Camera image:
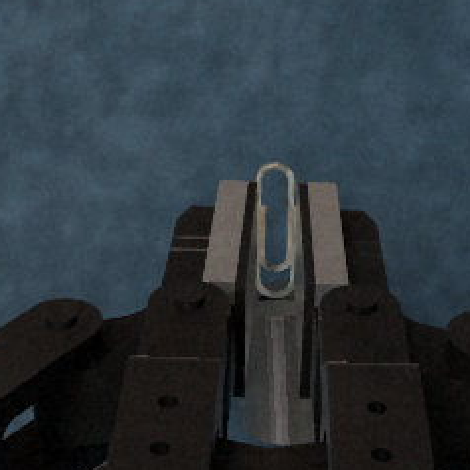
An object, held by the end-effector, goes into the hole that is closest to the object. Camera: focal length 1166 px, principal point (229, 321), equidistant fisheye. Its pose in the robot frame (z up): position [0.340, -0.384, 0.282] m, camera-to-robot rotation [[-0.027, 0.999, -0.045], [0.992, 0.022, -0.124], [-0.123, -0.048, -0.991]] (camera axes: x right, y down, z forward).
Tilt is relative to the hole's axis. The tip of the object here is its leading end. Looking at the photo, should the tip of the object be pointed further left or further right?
It should be pointed further right.

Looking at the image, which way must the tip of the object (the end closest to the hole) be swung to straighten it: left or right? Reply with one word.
right

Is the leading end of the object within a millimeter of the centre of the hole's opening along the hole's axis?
Yes
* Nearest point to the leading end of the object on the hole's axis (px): (282, 294)

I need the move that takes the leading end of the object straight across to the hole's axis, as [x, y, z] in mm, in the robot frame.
[-0.8, 1.5, -1.5]
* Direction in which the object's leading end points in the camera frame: [0.00, 0.83, 0.56]
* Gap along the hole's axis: 0.8 mm

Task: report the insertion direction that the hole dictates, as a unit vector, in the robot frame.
[0.90, 0.04, -0.44]

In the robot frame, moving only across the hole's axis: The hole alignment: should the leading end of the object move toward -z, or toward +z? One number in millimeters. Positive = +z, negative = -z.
-1.5
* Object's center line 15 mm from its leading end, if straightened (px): (270, 222)

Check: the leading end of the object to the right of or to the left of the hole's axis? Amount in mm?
1.6 mm left
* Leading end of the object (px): (274, 297)

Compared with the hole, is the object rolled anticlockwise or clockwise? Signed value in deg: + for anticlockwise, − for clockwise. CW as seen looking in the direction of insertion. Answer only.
2
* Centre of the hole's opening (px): (283, 297)
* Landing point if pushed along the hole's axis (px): (274, 301)

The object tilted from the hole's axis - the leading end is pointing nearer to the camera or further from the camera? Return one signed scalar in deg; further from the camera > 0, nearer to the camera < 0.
11

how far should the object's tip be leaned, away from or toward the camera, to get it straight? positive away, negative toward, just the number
-11°

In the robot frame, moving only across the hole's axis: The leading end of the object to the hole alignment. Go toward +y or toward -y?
+y
